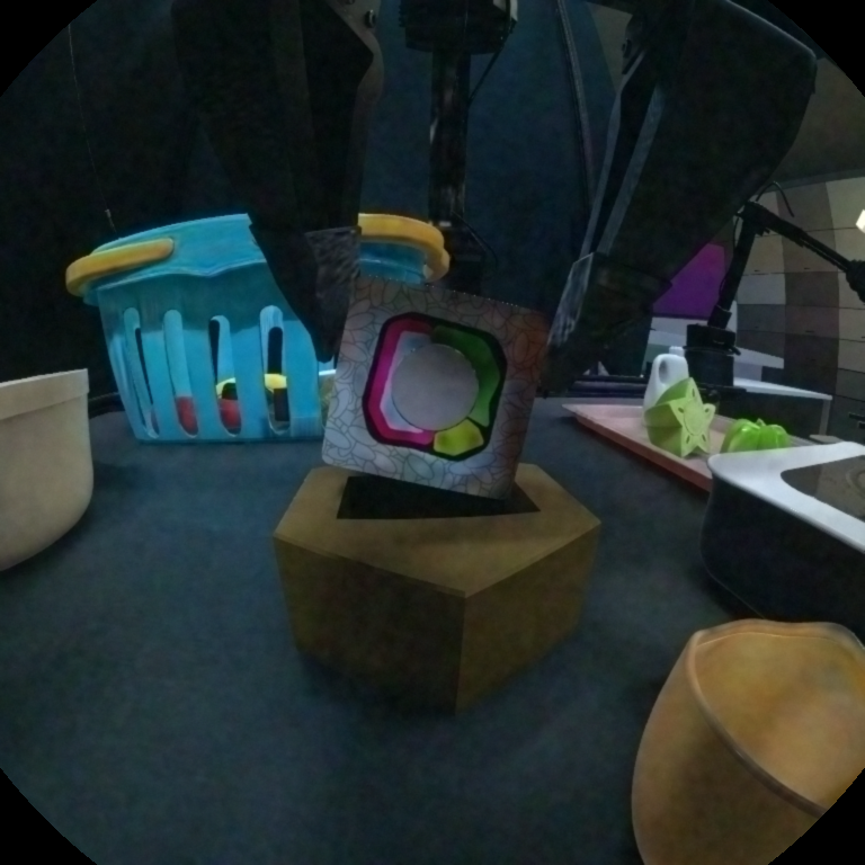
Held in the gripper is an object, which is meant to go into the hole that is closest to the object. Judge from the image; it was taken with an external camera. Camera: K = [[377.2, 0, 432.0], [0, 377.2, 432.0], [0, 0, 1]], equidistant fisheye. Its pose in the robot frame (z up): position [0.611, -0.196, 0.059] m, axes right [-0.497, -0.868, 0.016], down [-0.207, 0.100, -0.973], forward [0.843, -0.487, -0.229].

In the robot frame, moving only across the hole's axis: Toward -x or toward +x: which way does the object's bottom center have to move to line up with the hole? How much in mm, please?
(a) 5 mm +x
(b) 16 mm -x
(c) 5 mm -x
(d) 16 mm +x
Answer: c
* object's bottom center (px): (416, 469)
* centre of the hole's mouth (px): (435, 493)
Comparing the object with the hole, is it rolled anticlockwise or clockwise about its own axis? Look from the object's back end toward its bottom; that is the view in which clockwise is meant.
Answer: clockwise
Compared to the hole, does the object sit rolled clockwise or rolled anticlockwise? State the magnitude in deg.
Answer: clockwise, 7°
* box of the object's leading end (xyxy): [320, 442, 508, 501]
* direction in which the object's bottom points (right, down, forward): [-0.21, 0.97, 0.15]
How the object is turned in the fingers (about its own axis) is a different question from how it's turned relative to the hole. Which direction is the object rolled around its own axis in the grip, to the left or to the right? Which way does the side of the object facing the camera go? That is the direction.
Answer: right
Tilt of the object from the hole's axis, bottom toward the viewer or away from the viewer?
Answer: toward
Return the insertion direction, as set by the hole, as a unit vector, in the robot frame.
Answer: [0.00, 0.00, -1.00]
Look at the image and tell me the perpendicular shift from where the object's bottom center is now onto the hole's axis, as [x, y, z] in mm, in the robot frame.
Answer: [-4.9, -1.8, 0.0]
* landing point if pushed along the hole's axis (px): (416, 487)
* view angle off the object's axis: 75°
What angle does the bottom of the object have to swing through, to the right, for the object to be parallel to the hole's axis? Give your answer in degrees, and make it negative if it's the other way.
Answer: 11
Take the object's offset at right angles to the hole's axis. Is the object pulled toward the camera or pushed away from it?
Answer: pushed
